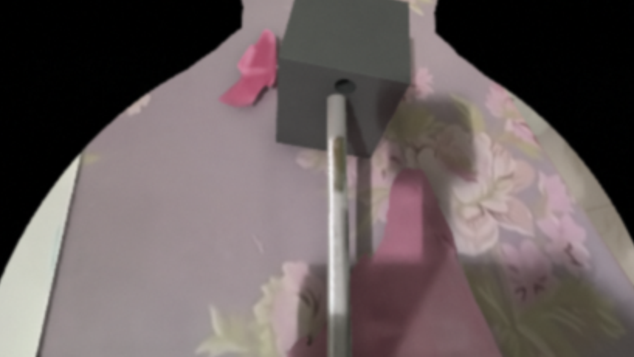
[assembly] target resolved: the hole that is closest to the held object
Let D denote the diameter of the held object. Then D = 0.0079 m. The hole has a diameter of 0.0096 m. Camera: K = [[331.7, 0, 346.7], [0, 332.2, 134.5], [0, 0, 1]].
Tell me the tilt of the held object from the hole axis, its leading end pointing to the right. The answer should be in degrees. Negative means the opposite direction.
-7
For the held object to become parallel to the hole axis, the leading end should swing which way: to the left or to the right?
Right
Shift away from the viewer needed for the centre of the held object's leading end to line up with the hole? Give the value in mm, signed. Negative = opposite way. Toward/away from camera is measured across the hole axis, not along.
-2.2
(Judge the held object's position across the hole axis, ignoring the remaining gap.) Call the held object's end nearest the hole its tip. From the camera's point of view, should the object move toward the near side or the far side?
Toward the near side.
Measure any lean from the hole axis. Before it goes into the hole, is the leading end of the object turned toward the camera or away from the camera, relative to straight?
toward
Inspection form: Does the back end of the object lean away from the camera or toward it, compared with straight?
The back end leans 11° away from the camera.
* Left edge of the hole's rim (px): (334,85)
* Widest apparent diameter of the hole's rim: 22 px
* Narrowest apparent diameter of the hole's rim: 15 px
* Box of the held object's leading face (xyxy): [327, 94, 345, 102]
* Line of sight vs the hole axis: 48°
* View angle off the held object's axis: 62°
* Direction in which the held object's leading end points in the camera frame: [-0.02, -0.93, 0.38]
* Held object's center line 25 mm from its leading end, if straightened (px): (330,146)
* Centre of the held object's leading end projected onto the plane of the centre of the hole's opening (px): (337,89)
